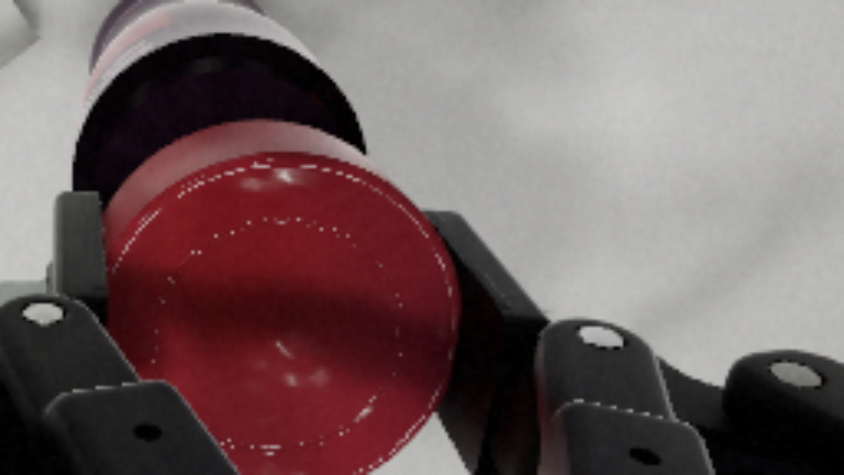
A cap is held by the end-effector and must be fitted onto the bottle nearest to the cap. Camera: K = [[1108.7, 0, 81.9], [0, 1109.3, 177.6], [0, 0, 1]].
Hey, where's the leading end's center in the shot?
x=253, y=283

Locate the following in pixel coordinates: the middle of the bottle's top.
x=225, y=201

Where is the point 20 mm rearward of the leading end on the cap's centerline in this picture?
x=275, y=336

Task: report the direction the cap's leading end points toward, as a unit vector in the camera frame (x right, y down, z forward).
[0.00, -0.25, 0.97]

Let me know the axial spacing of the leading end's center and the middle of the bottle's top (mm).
14.1 mm

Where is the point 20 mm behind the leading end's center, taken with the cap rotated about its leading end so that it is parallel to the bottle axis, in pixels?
x=271, y=342

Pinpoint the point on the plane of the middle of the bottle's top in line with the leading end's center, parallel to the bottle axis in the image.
x=242, y=249

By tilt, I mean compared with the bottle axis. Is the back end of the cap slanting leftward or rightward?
It slants rightward.

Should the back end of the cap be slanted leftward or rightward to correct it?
It should be slanted leftward.

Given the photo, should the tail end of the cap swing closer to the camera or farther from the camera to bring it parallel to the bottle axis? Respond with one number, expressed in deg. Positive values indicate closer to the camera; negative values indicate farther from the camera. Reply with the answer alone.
-2

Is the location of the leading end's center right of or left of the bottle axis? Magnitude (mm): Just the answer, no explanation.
Right, 0.2 mm

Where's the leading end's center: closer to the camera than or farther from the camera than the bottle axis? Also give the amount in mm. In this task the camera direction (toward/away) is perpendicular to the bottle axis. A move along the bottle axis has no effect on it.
Farther, 8.7 mm

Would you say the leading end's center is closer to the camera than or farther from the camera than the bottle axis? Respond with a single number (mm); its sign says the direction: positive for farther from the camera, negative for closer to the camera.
8.7
